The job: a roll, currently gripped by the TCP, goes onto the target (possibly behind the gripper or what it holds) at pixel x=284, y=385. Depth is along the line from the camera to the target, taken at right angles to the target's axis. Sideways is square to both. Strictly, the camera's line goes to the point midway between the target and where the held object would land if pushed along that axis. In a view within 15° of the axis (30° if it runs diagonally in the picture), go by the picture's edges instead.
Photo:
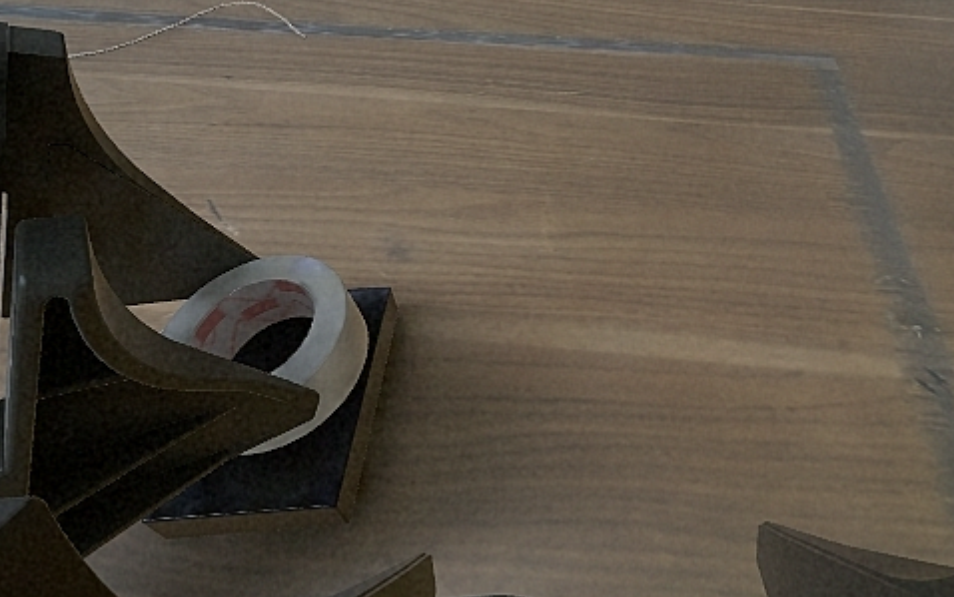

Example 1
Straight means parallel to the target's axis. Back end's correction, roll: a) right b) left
a
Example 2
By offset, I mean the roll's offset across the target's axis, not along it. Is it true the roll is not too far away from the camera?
No
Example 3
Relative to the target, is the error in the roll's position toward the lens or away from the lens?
Away from the lens
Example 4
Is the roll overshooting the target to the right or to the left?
right
